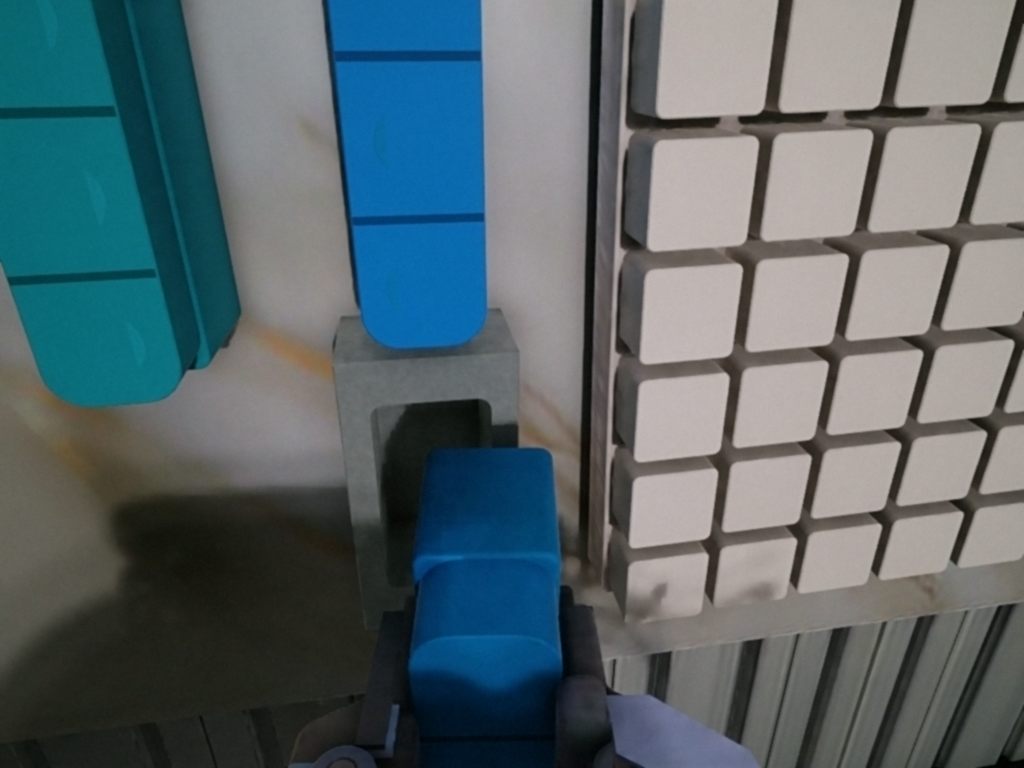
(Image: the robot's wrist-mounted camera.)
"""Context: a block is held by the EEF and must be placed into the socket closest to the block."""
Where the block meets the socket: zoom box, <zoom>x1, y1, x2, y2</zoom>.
<zoom>270, 268, 770, 768</zoom>
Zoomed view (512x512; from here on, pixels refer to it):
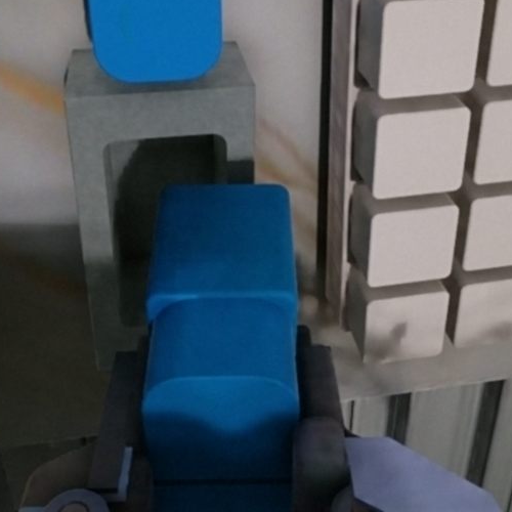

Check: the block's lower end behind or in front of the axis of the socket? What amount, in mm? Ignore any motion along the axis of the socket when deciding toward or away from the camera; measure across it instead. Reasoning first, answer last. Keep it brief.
Leading end at (226, 281), socket at (170, 236)
Gap along the axis ≈ 21.5 mm
Pushed straight in, it lands at (217, 234)
Its miss has a component of 6.1 px away from the viewer
Scale that way ≈ 2.77 px/mm
Offset = 6.1 / 2.77 = 2.2 mm
Answer: behind, 2.2 mm

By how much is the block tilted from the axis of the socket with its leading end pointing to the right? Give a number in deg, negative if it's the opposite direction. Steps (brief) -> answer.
Leading end at (226, 281)
50 mm back along its center line: (223, 451)
If it were straight, that would be at (258, 437)
The difference has a component of 36.8 px to the left
At about 4.87 px/mm, that's 36.8 / 4.87 = 7.6 mm
Its rear end leans asin(7.6 / 50) = 9° that way, so its leading end points to the right
Answer: 9

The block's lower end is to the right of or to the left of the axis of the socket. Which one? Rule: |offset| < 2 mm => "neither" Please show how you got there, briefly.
Leading end at (226, 281), socket at (170, 236)
Gap along the axis ≈ 21.5 mm
Pushed straight in, it lands at (217, 234)
Its miss has a component of 46.3 px to the right
Scale that way ≈ 3.4 px/mm
Offset = 46.3 / 3.4 = 13.6 mm
Answer: right

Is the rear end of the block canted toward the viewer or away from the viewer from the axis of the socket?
away

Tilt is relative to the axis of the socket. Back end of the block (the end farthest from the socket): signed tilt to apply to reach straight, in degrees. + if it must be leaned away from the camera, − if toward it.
-3°

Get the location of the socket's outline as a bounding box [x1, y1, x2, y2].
[101, 132, 228, 328]

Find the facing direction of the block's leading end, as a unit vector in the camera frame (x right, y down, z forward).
[-0.01, -0.50, 0.86]

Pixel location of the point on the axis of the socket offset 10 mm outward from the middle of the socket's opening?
(172, 257)
